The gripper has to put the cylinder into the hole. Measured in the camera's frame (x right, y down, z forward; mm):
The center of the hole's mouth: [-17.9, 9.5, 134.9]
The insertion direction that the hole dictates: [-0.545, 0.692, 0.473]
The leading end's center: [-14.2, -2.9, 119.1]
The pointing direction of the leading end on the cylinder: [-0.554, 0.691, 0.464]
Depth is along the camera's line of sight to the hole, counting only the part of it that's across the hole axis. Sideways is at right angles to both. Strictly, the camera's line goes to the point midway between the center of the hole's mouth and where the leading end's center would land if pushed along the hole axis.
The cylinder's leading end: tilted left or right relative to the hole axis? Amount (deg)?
1° left
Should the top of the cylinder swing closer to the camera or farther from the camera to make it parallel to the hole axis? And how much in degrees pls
1° closer
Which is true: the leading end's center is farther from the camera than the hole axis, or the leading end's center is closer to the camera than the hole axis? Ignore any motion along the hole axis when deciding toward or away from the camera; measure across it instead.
closer
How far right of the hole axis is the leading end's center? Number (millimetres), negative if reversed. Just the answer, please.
-5.5
